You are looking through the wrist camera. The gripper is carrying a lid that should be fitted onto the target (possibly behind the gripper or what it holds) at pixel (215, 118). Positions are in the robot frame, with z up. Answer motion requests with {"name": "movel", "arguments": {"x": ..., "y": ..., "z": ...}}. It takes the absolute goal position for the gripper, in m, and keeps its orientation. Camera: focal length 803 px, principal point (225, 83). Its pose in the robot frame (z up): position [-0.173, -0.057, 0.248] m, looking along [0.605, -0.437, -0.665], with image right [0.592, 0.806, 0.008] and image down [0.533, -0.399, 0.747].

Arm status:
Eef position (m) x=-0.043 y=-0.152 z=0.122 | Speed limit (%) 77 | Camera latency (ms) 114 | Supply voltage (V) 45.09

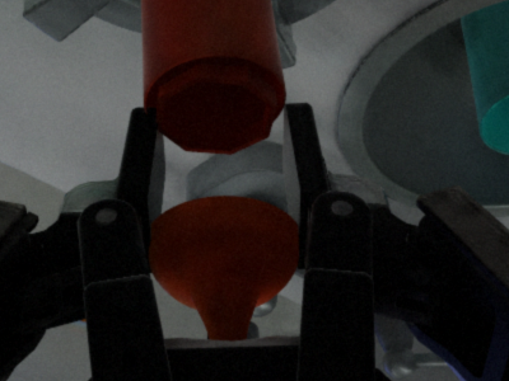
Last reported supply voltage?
45.09 V

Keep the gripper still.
{"name": "movel", "arguments": {"x": -0.043, "y": -0.152, "z": 0.122}}

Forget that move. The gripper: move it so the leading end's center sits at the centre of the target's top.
{"name": "movel", "arguments": {"x": -0.053, "y": -0.147, "z": 0.095}}
